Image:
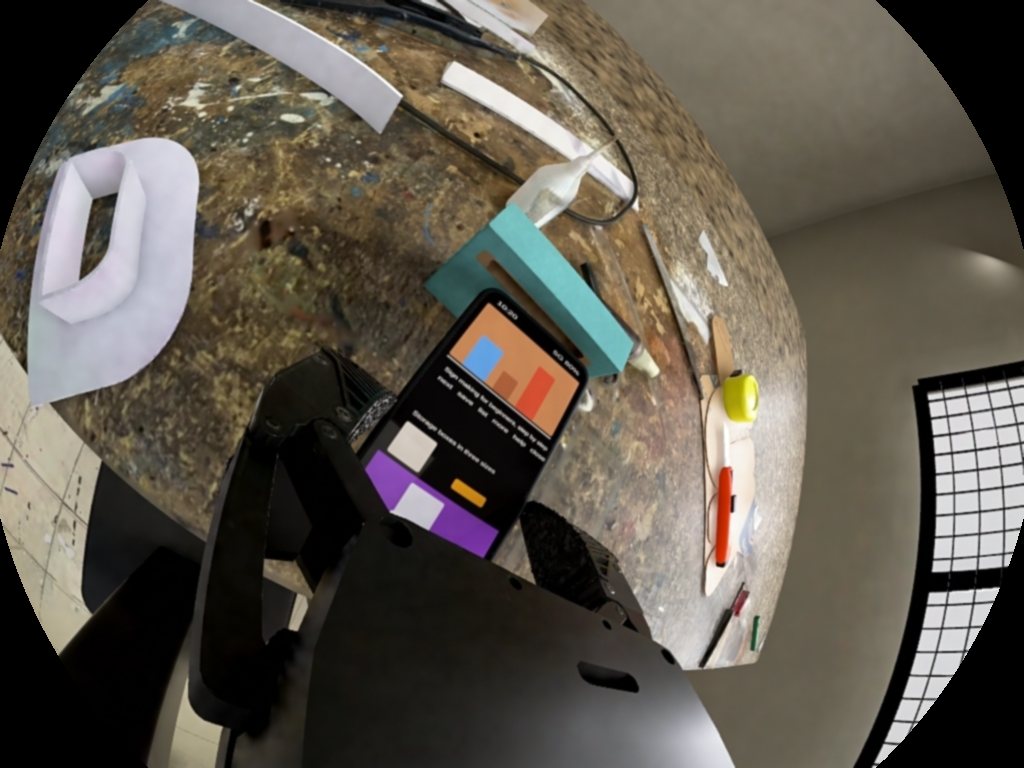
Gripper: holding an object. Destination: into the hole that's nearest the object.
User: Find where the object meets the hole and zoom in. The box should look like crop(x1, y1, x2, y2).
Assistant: crop(360, 220, 730, 590)
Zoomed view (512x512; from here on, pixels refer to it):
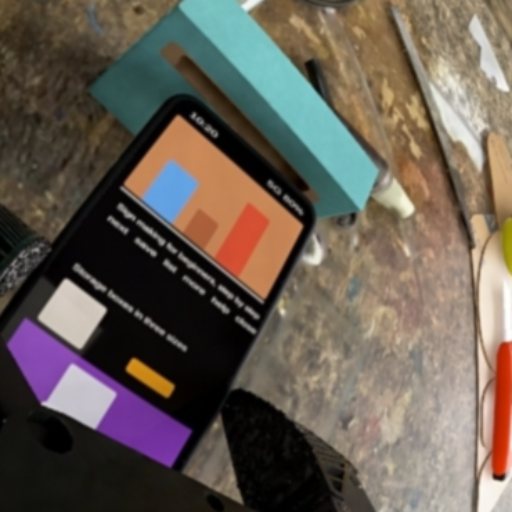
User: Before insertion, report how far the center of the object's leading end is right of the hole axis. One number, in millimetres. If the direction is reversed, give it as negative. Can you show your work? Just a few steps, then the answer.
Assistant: Leading end at [251, 152], hole at [244, 128]
Gap along the axis ≈ 10.4 mm
Pushed straight in, it lands at [262, 135]
Its miss has a component of 18.7 px right
Scale that way ≈ 2.35 px/mm
Offset = 18.7 / 2.35 = 8.0 mm
Answer: 8.0
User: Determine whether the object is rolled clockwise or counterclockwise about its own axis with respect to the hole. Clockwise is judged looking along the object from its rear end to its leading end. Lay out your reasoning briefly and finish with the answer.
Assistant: Across its leading end, its midline runs from [187, 95] to [310, 206]
Matched to the hole, that would run from [193, 90] to [303, 208]
So it's rolled about 8° counterclockwise
Answer: counterclockwise
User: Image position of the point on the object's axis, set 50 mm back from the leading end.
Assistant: [191, 246]
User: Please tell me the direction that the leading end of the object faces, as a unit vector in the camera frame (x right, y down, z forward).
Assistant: [0.48, -0.76, 0.44]
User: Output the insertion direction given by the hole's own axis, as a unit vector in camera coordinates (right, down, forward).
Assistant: [0.47, -0.76, 0.44]
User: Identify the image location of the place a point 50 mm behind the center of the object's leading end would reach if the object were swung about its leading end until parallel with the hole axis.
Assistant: [192, 247]
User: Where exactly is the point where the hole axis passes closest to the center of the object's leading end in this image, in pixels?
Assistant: [234, 144]
